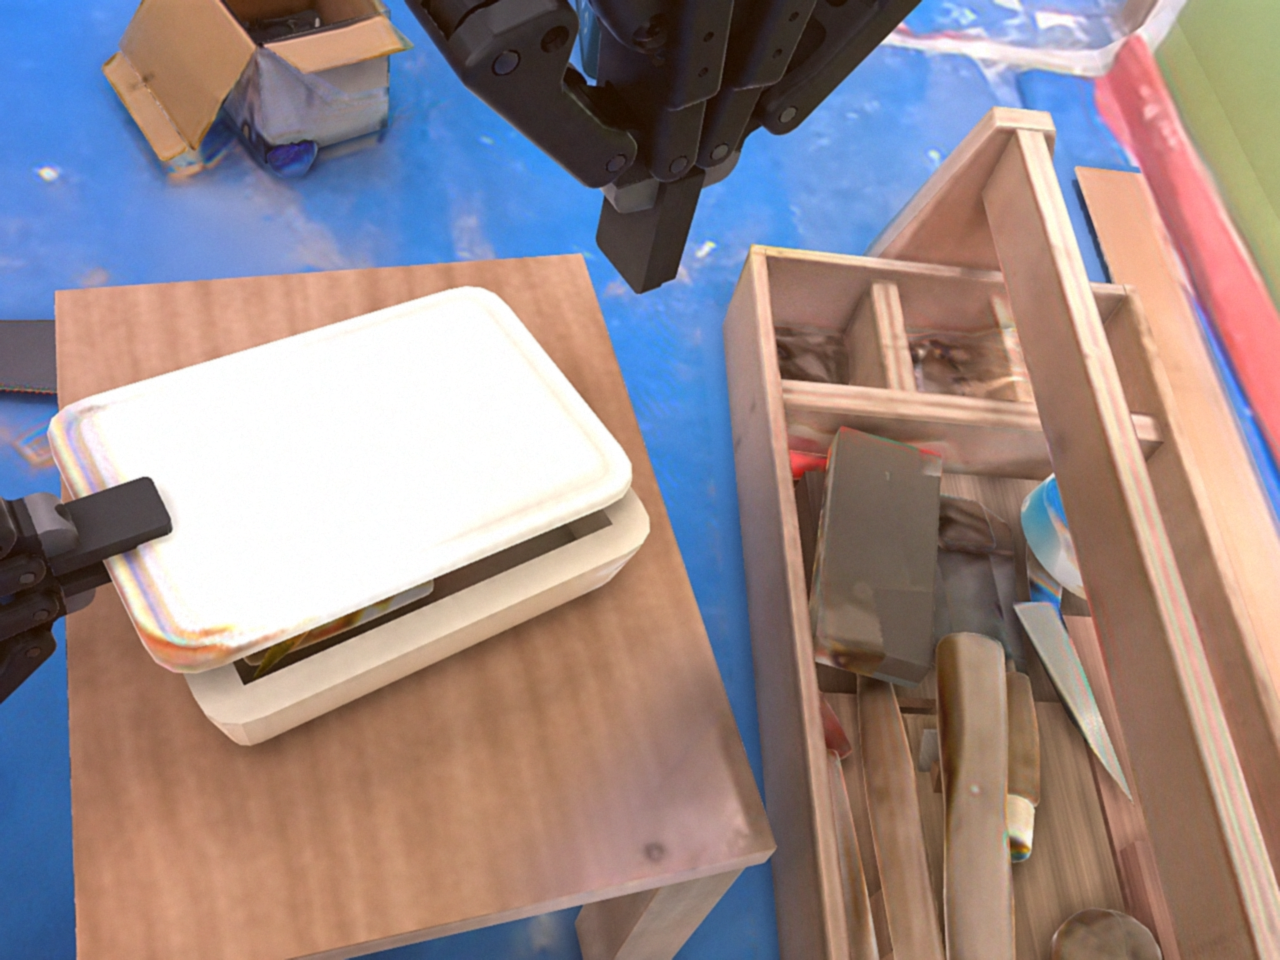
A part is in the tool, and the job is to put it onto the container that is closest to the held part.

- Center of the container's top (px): (384, 502)
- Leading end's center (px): (350, 457)
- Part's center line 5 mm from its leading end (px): (350, 447)
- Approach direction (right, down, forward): [-0.18, 0.56, 0.81]
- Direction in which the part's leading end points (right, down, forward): [-0.16, 0.64, 0.75]
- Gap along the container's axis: 8.9 mm
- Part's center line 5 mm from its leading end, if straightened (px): (350, 449)
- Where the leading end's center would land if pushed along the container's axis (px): (350, 471)

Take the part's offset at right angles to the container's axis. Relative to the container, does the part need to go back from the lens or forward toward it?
Forward toward the lens, 13.3 mm.

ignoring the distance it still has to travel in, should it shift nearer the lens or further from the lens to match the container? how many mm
nearer the lens, 13.3 mm

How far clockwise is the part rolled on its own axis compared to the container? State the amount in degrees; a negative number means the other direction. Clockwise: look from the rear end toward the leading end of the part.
-1

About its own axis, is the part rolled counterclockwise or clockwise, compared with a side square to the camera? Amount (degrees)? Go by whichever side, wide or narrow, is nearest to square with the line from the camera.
Counterclockwise, 24 deg

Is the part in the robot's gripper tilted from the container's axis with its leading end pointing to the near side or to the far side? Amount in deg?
Near side, 6 deg

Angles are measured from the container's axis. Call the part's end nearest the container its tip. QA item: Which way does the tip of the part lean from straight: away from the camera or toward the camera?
The tip leans 6° toward the camera.
